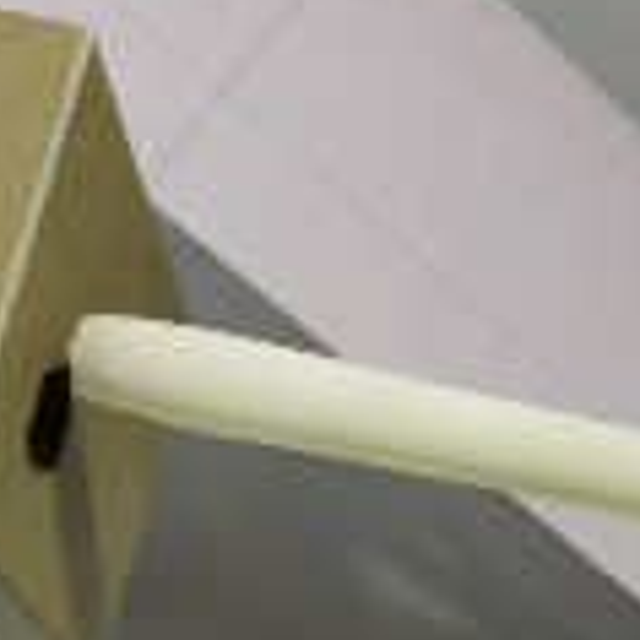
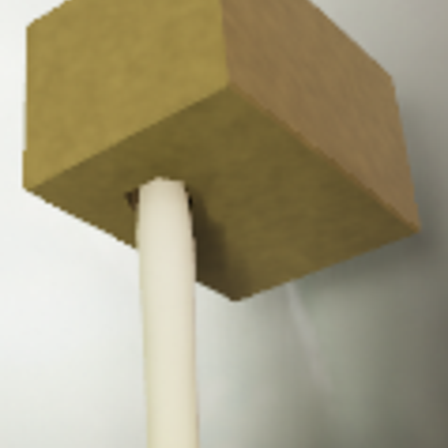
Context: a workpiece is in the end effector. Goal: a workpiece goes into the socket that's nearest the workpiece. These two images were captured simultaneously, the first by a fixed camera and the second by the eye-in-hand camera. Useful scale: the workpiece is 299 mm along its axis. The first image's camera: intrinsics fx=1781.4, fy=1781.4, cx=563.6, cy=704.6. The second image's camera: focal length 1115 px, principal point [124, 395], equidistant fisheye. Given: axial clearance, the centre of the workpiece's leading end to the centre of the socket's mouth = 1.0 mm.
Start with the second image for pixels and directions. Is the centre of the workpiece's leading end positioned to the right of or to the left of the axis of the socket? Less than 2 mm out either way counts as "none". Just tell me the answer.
none
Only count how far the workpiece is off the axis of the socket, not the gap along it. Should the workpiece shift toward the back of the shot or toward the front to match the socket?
Toward the back
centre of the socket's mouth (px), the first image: [50, 424]
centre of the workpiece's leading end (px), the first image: [67, 350]
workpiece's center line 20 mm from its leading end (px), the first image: [368, 415]
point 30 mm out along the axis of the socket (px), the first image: [489, 522]
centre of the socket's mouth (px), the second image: [159, 199]
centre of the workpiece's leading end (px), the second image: [163, 182]
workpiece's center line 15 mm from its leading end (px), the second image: [167, 290]
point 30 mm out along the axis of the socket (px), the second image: [170, 420]
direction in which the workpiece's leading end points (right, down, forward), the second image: [-0.02, -0.93, 0.38]
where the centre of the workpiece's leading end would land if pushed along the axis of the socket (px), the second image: [162, 175]
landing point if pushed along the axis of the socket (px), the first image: [52, 346]
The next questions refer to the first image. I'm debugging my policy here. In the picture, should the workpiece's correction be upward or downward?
Downward
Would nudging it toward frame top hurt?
Yes
